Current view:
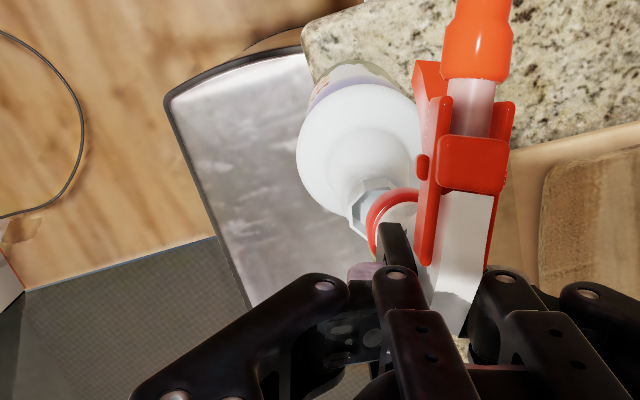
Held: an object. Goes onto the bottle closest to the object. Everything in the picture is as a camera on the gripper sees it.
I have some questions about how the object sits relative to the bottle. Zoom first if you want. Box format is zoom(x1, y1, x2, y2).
zoom(280, 110, 570, 400)
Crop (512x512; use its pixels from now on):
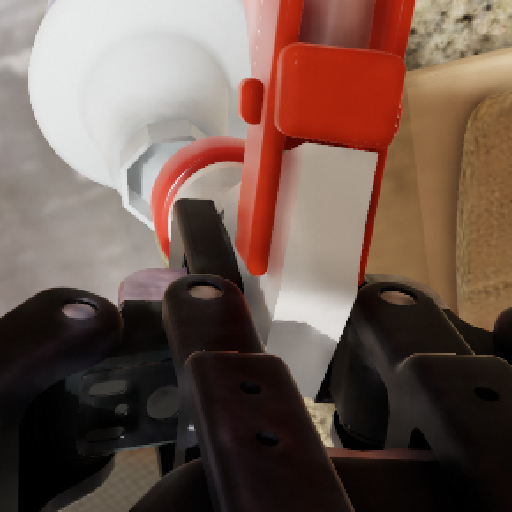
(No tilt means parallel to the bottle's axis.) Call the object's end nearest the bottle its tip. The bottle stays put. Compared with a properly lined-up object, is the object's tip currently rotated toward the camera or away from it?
The tip is rotated 12° away from the camera.
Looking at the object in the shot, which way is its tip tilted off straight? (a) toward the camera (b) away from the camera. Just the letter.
b
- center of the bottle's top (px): (172, 184)
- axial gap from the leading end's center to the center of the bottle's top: 13 mm
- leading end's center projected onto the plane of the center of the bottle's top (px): (212, 181)
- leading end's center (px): (219, 204)
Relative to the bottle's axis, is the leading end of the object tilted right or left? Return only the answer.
left
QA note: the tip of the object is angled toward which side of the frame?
Left
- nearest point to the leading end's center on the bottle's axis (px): (177, 207)
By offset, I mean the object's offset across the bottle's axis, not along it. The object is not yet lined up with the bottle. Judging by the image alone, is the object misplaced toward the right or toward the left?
Toward the right
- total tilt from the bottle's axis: 12°
